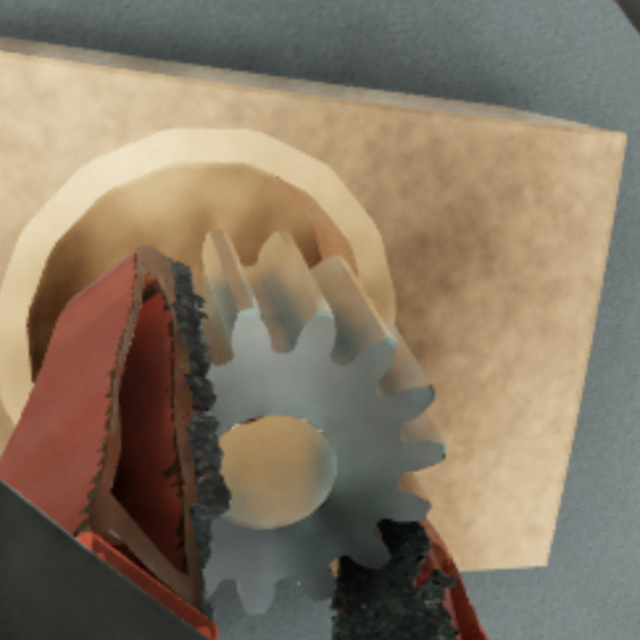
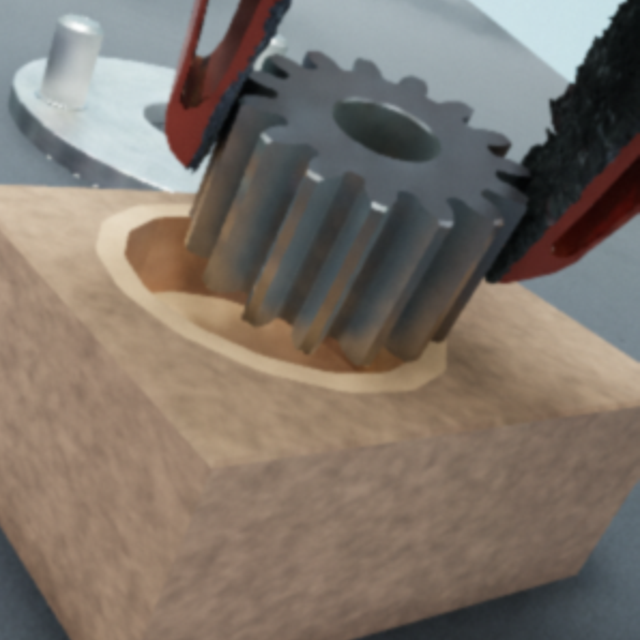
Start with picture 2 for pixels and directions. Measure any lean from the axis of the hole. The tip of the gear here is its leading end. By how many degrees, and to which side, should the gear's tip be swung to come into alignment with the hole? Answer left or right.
3 degrees, right
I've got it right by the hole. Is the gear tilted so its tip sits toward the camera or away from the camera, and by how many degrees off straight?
Tip away from the camera, 12°
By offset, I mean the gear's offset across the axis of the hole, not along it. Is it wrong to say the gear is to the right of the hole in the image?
No
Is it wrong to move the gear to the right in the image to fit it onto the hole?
Yes
